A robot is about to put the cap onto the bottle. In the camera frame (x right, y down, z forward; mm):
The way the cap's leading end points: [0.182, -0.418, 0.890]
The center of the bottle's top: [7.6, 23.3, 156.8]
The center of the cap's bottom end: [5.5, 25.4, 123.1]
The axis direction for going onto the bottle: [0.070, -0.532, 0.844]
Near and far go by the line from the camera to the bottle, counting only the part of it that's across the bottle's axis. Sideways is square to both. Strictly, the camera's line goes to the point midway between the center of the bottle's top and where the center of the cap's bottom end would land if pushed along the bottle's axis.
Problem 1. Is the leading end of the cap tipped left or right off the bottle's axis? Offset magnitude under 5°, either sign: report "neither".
Right
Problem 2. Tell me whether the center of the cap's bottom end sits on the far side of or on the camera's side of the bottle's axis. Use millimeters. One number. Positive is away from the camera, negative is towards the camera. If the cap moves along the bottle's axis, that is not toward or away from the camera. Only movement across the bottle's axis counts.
-16.3
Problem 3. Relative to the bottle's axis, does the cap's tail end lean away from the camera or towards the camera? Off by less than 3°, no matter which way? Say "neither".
Towards
